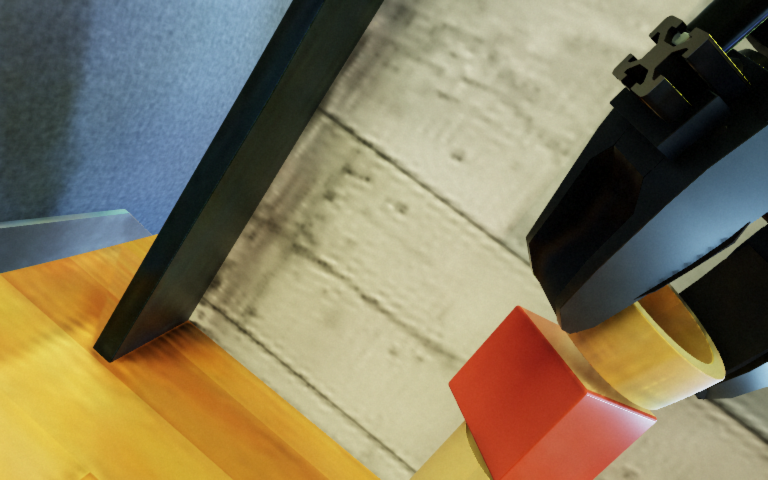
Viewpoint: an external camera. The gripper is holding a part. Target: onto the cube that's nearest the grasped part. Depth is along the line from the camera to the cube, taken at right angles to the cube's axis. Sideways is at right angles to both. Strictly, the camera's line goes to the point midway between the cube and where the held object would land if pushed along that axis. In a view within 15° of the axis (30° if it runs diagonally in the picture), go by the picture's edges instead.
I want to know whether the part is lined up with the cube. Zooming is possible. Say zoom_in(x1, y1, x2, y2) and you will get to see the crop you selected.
zoom_in(448, 160, 768, 480)
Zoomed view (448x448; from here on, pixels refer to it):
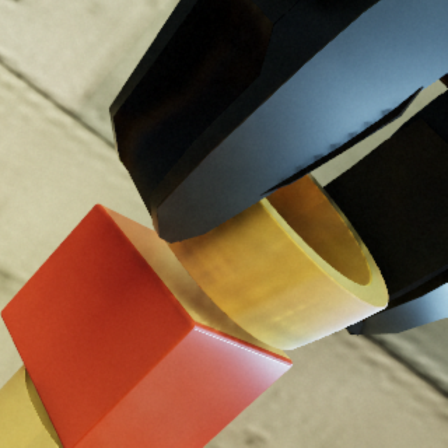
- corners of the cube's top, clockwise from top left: [95, 199], [189, 246], [297, 365], [194, 323]
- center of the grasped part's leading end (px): [215, 235]
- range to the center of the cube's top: 12.4 cm
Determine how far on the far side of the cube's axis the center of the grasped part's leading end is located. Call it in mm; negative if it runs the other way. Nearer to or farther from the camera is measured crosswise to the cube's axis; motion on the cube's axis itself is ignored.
1.0
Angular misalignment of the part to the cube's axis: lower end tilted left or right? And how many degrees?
left, 13 degrees
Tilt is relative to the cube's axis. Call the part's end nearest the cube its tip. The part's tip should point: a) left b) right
b
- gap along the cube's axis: 8.3 mm
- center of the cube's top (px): [191, 278]
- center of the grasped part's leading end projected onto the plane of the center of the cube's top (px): [182, 268]
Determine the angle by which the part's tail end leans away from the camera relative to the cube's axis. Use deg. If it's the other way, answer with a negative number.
-10
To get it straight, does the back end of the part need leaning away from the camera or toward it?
Away from the camera
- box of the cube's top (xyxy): [95, 199, 297, 365]
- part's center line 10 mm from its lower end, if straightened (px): [256, 193]
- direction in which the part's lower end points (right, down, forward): [-0.59, 0.61, 0.53]
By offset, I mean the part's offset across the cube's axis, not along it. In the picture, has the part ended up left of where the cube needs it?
Yes
